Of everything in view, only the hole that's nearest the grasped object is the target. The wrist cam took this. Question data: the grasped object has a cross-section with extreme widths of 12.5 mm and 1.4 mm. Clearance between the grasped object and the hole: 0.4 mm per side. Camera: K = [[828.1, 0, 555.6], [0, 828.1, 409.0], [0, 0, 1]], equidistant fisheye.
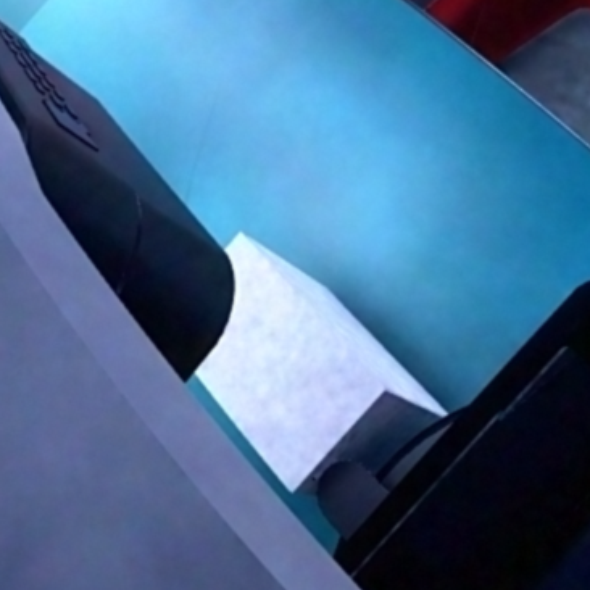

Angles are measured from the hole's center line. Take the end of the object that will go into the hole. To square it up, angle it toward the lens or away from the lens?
Toward the lens
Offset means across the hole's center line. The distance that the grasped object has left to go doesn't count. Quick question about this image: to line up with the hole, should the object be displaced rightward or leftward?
It should be displaced rightward.
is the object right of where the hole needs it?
no
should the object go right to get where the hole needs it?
yes
